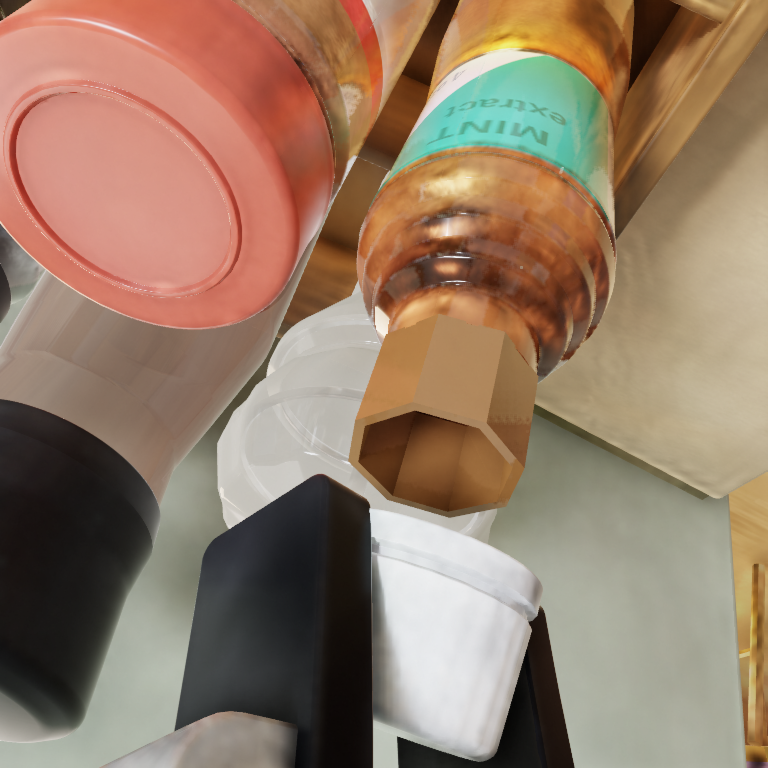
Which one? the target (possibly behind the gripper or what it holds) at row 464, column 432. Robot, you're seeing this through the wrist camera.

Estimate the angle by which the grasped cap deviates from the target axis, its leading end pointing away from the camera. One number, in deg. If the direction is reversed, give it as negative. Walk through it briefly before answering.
If it were straight, the grasped cap would be seen about 60° from end-on
It's seen about 76° from end-on
Its back end leans 76 - 60 = 16° farther from the camera, so its leading end points closer to the camera
Answer: -16
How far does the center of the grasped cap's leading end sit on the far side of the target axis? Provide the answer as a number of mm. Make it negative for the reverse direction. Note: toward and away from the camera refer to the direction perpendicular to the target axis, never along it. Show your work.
Leading end at x=424, y=554, target at x=432, y=464
Gap along the axis ≈ 12.5 mm
Pushed straight on, it lands at x=443, y=474
Its miss has a component of 7.0 px farther from the camera
Scale that way ≈ 4.41 px/mm
Offset = 7.0 / 4.41 = 1.6 mm
Answer: 1.6
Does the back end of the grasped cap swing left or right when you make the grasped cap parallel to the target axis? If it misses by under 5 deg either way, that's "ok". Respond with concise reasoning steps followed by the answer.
Leading end at x=424, y=554
10 mm back along its center line: x=400, y=634
If it were straight, that would be at x=406, y=629
The difference has a component of 4.9 px left
At about 8.61 px/mm, that's 4.9 / 8.61 = 0.6 mm
Its back end leans asin(0.6 / 10) = 3° that way, so its leading end points right
Answer: ok
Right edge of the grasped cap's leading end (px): x=541, y=592
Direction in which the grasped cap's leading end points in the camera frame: [0.31, -0.85, 0.42]
